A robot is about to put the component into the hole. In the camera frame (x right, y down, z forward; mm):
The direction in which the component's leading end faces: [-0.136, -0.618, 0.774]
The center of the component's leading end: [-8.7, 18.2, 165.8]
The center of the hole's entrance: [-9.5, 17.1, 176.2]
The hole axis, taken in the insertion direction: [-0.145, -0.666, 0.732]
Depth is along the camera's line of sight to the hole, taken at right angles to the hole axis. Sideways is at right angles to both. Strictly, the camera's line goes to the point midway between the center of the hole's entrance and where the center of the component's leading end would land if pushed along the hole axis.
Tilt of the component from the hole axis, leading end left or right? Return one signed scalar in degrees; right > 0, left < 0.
0

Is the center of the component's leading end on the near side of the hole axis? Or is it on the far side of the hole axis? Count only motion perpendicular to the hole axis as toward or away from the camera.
Near side

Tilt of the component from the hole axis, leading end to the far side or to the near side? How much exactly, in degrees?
Far side, 4 degrees
